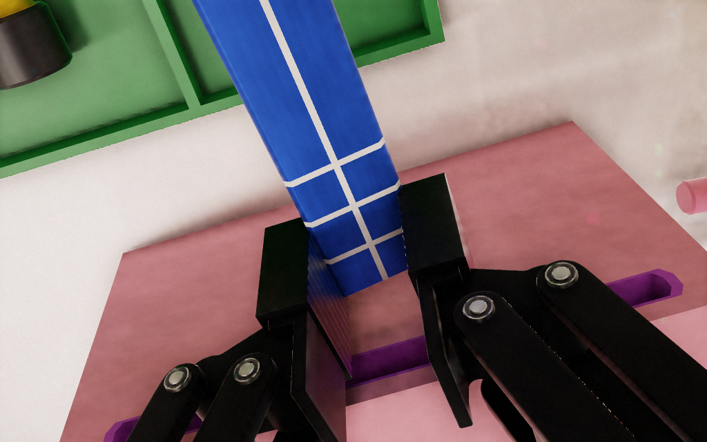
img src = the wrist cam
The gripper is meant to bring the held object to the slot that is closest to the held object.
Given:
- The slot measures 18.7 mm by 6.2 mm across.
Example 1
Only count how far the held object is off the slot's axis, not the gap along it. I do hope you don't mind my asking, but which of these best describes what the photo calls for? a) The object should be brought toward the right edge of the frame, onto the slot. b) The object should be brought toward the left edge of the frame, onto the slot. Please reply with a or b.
b

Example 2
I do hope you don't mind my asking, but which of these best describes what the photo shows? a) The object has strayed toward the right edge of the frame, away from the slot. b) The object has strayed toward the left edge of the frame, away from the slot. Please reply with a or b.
a

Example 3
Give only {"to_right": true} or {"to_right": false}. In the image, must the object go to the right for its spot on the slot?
{"to_right": false}

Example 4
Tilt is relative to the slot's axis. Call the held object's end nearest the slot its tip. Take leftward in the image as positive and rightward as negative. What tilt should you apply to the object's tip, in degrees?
5°

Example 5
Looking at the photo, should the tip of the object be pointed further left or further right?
It should be pointed further left.

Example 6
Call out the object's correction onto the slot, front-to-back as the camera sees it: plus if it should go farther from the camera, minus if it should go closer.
-8.9 mm

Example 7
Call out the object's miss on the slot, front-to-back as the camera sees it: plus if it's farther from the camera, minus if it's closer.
+8.9 mm

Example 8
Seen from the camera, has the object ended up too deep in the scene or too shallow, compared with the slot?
Too deep

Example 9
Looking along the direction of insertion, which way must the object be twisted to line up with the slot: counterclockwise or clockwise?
clockwise

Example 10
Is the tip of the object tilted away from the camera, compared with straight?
Yes

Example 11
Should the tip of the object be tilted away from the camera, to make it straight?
No

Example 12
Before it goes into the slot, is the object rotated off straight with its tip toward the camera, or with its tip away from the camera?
It's rotated with its tip away from the camera.

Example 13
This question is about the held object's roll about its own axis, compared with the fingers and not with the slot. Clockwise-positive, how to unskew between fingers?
+13°
